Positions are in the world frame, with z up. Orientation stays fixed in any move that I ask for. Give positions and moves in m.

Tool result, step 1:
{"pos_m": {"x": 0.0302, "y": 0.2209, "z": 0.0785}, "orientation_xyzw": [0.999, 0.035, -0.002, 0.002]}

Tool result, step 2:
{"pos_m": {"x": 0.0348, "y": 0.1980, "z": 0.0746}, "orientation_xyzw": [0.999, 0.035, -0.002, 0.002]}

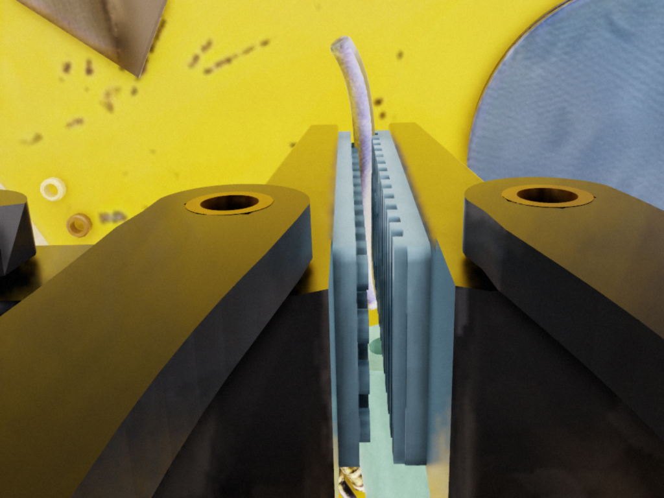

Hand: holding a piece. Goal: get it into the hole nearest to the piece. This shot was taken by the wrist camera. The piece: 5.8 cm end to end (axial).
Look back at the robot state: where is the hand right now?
{"x": 0.0348, "y": 0.1980, "z": 0.0746}
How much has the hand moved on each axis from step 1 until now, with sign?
{"x": 0.0046, "y": -0.0229, "z": -0.0039}
